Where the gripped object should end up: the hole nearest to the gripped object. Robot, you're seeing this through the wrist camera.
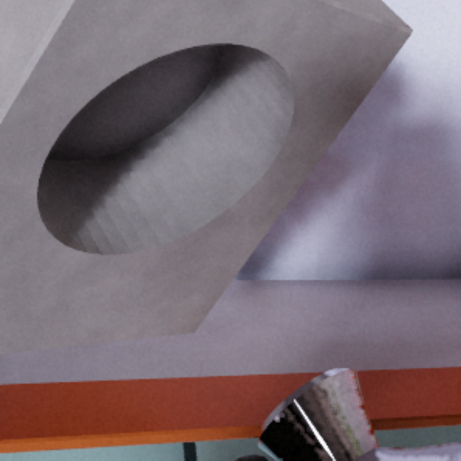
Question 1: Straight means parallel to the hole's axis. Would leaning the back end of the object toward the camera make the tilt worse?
No

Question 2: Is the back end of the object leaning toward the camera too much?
No

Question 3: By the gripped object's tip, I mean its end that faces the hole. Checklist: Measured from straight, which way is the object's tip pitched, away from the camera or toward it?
The tip is pitched 5.3° toward the camera.

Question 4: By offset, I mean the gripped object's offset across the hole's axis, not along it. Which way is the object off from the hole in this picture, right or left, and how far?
Left, 3.8 mm

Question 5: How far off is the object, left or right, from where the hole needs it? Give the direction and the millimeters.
3.8 mm left

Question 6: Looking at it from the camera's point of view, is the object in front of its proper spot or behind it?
behind
